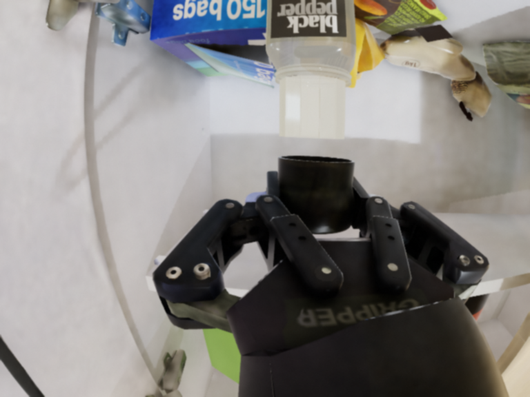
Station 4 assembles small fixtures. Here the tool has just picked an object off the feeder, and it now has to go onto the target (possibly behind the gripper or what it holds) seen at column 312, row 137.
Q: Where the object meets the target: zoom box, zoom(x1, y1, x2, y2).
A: zoom(250, 110, 400, 260)
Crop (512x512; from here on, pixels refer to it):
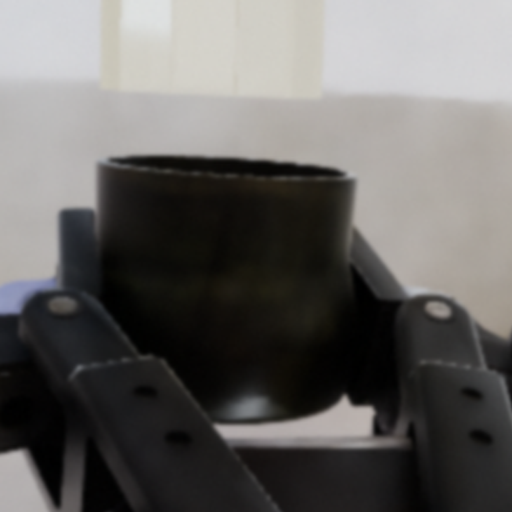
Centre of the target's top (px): (211, 91)
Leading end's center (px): (227, 164)
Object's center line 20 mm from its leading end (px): (221, 275)
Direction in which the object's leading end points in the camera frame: [0.01, -0.97, -0.24]
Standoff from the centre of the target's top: 12.4 mm
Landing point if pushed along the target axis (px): (229, 94)

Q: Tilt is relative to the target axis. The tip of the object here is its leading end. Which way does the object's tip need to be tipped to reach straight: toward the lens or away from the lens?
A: Toward the lens, by 2°.

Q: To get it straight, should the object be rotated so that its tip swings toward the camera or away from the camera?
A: Toward the camera
